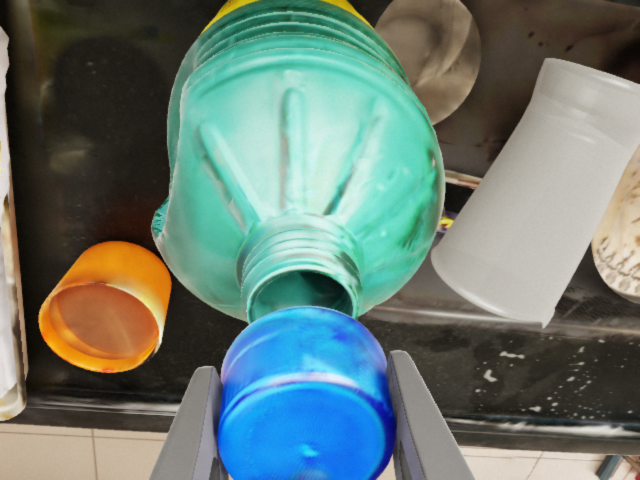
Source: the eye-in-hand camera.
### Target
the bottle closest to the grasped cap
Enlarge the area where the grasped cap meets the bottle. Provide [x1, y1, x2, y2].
[170, 140, 510, 480]
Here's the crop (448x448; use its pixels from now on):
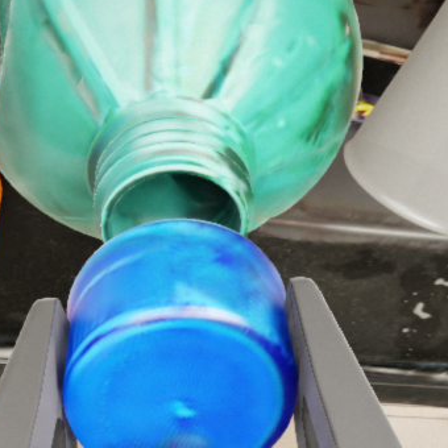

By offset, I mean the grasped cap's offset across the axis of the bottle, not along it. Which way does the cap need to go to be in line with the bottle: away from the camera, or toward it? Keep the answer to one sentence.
It needs to go toward the camera.

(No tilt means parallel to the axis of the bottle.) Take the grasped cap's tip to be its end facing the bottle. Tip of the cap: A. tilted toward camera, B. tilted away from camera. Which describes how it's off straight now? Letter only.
B

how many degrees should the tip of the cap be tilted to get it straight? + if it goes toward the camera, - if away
+7°
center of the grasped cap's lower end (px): [177, 307]
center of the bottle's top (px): [175, 229]
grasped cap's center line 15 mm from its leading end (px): [180, 377]
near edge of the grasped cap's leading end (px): [172, 216]
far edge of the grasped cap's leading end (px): [182, 387]
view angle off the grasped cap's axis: 39°
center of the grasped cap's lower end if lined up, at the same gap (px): [179, 299]
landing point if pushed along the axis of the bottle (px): [174, 237]
